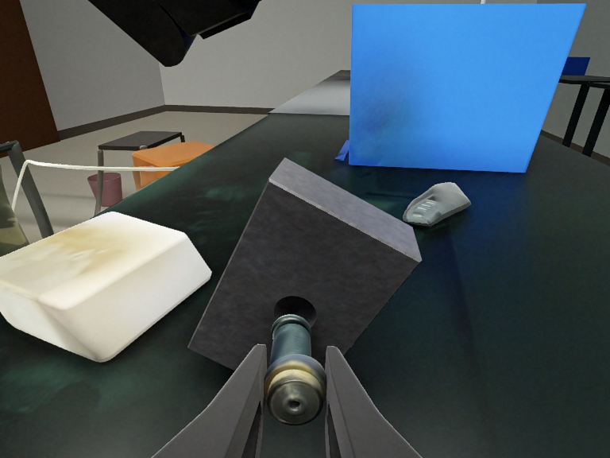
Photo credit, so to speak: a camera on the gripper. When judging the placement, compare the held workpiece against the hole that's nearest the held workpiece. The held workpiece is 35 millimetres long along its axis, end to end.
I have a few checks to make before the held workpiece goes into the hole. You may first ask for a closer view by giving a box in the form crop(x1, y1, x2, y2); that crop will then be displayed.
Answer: crop(200, 210, 420, 430)
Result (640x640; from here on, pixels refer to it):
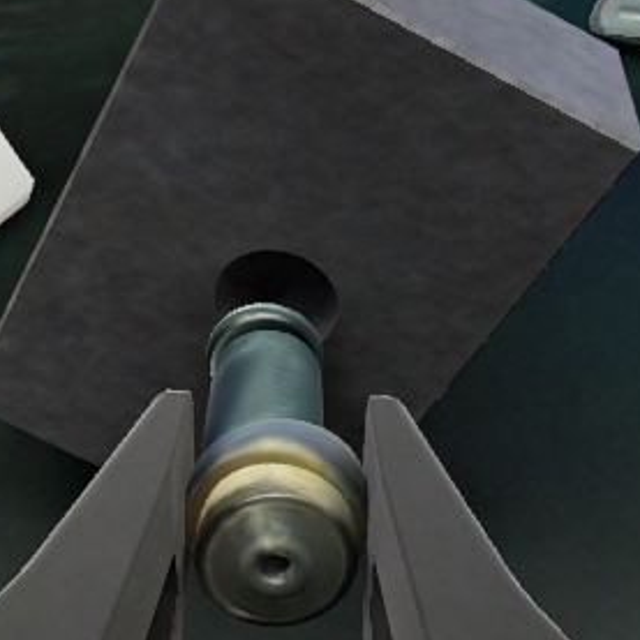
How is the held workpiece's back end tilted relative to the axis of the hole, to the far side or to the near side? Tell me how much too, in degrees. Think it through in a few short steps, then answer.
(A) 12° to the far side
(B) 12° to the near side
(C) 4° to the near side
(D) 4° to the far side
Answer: Leading end at [264, 354]
30 mm back along its center line: [257, 530]
If it were straight, that would be at [208, 568]
The difference has a component of 42.2 px to the near side
At about 7.02 px/mm, that's 42.2 / 7.02 = 6.0 mm
Its back end leans asin(6.0 / 30) = 12° that way, so its leading end points to the far side
Final answer: B
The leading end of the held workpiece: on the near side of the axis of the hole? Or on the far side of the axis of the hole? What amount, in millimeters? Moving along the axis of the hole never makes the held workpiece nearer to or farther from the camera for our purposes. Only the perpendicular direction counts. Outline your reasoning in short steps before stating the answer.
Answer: Leading end at [264, 354], hole at [276, 303]
Gap along the axis ≈ 6.6 mm
Pushed straight in, it lands at [274, 318]
Its miss has a component of 15.4 px to the far side
Scale that way ≈ 6.1 px/mm
Offset = 15.4 / 6.1 = 2.5 mm
Final answer: Far side, 2.5 mm
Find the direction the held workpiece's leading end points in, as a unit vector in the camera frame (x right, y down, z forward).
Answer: [-0.01, -0.28, 0.96]
